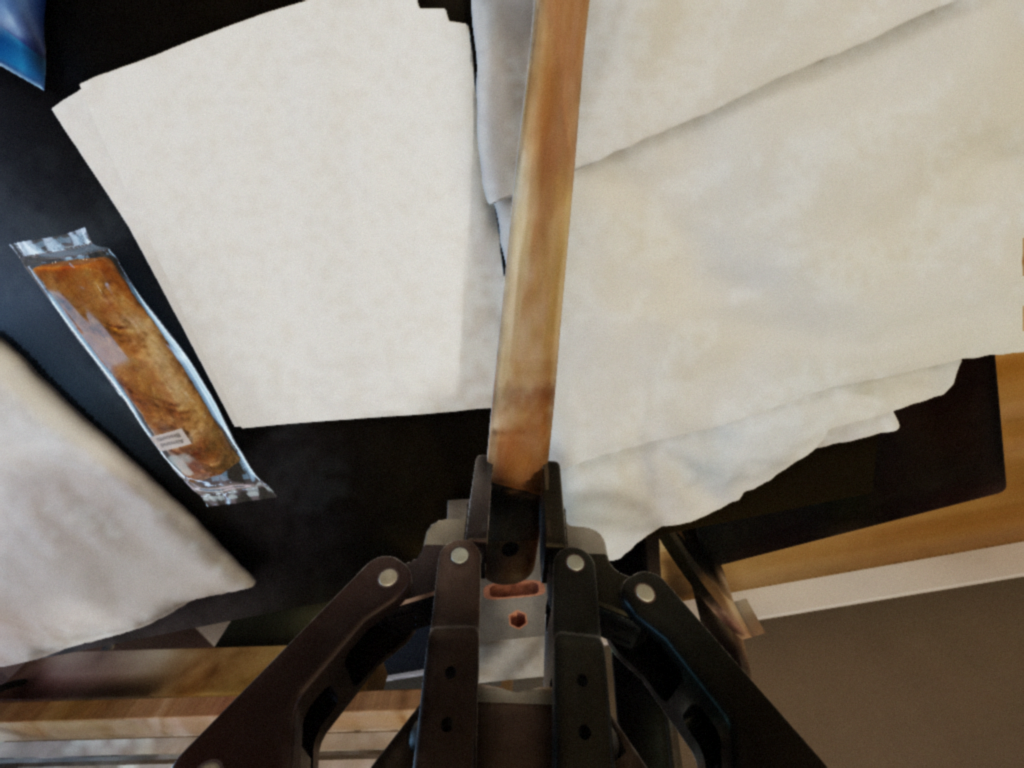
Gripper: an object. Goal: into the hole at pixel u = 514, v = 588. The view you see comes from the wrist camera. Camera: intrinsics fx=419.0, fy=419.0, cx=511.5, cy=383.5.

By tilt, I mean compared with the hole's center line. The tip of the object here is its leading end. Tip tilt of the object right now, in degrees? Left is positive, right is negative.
+3°
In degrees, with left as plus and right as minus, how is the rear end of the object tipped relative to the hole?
-3°
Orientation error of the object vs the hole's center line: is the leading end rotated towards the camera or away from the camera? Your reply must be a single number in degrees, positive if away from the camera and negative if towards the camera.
-2
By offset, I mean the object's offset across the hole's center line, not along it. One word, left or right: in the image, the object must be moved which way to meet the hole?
right
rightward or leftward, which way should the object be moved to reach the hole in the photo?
rightward
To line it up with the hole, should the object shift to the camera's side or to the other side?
the other side
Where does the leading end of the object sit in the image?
[506, 578]
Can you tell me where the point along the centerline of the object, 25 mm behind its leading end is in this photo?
[510, 534]
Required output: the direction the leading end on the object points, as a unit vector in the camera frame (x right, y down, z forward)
[-0.07, 0.91, 0.41]
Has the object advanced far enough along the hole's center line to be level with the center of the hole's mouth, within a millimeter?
No
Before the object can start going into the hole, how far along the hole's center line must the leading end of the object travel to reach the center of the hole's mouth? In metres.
0.0242 m
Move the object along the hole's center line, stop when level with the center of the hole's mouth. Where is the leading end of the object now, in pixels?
[506, 614]
